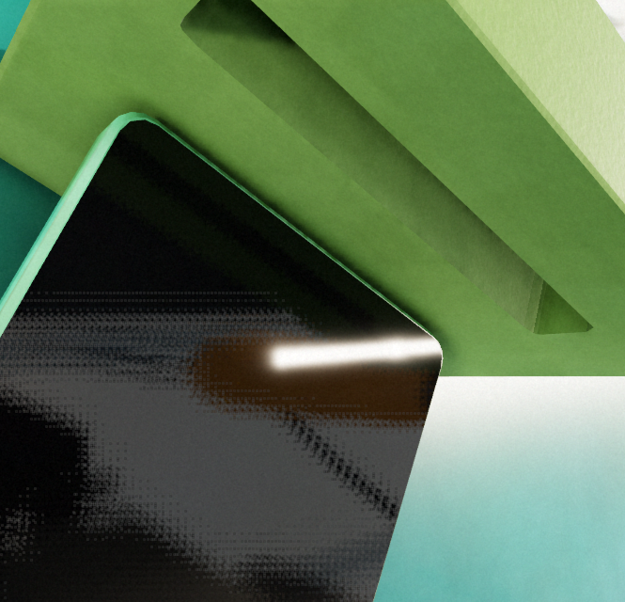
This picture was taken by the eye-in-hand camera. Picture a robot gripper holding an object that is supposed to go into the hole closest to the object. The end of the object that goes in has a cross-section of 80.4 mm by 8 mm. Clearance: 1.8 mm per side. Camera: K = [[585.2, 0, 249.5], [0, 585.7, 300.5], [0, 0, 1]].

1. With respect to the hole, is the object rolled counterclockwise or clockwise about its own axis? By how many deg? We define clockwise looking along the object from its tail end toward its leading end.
0°
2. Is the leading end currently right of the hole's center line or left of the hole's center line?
Left
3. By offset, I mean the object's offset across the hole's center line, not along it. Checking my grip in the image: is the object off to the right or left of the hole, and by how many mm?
Left, 16 mm
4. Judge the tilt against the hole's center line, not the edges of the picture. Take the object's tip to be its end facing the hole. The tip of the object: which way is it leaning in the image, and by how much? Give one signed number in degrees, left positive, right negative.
-2°
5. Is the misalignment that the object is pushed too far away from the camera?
Yes
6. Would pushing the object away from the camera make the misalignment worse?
Yes
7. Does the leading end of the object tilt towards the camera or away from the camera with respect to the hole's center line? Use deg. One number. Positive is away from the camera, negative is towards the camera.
-1
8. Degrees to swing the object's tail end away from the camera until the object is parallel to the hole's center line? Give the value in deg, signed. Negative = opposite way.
-1
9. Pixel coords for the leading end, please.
[305, 243]
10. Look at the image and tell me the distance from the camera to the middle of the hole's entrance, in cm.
9.2 cm
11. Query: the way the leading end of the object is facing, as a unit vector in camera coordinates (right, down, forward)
[0.37, -0.87, 0.33]
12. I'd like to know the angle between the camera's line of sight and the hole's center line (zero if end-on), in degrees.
55°
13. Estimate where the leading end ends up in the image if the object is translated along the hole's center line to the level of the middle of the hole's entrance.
[308, 235]
